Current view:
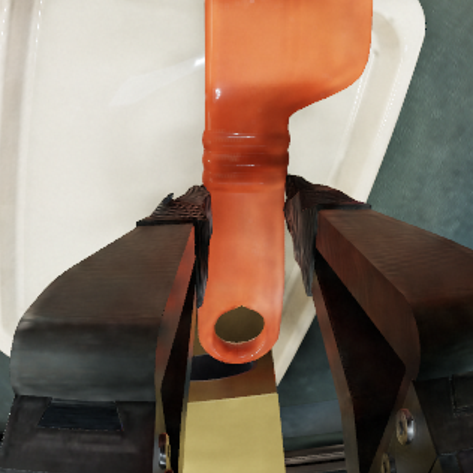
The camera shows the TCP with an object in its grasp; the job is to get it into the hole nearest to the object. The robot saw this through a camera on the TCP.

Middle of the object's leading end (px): [235, 358]
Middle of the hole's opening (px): [209, 366]
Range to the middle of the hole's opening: 18.4 cm
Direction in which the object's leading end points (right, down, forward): [-0.01, 0.91, 0.42]
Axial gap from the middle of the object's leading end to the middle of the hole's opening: 1 mm
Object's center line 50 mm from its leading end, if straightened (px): [213, 237]
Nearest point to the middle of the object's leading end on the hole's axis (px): [209, 365]
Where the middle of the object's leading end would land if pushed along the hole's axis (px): [236, 360]

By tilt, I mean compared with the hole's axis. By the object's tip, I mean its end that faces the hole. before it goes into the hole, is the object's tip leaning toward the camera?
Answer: yes

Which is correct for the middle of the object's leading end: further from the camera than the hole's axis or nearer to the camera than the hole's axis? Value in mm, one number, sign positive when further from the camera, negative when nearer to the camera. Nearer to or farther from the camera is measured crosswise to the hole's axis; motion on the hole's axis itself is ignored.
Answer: 1

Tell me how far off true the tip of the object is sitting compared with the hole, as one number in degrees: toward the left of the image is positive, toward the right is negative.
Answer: 11°

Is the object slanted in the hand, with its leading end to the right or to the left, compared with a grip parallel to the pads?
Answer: Left
